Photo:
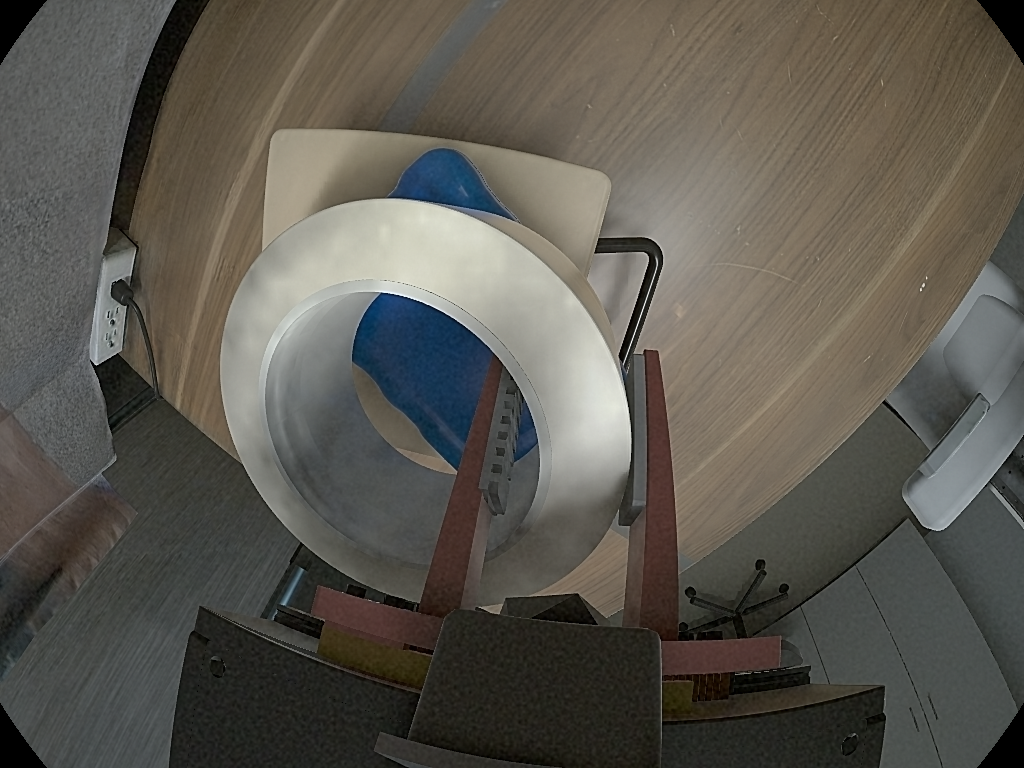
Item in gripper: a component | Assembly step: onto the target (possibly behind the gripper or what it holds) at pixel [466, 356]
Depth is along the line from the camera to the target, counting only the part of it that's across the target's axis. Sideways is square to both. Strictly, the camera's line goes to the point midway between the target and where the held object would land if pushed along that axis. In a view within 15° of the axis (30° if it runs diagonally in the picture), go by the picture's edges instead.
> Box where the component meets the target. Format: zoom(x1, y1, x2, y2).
zoom(250, 150, 800, 700)
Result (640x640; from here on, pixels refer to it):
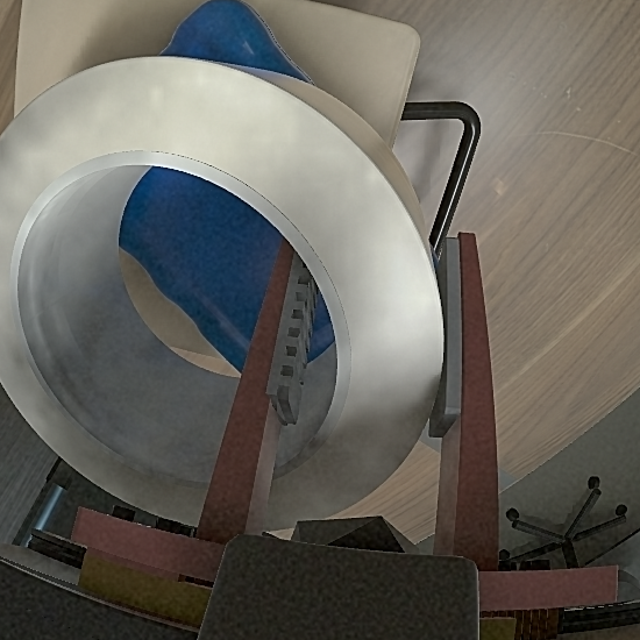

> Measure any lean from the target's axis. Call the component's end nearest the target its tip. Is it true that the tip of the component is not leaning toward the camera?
Yes

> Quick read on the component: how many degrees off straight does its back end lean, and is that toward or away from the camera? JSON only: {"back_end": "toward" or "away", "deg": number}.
{"back_end": "toward", "deg": 3.4}

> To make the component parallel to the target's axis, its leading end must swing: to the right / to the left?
Left

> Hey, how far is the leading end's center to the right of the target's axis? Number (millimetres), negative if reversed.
-2

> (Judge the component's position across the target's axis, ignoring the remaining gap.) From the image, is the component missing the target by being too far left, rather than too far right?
Yes

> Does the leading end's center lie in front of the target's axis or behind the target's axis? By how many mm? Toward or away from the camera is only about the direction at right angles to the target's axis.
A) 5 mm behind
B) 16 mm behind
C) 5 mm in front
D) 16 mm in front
A

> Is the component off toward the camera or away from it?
away
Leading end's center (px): (230, 272)
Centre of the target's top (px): (252, 240)
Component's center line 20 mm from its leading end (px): (206, 298)
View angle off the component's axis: 28.3°
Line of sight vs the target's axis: 26.1°
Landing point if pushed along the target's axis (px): (240, 252)
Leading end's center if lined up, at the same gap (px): (243, 260)
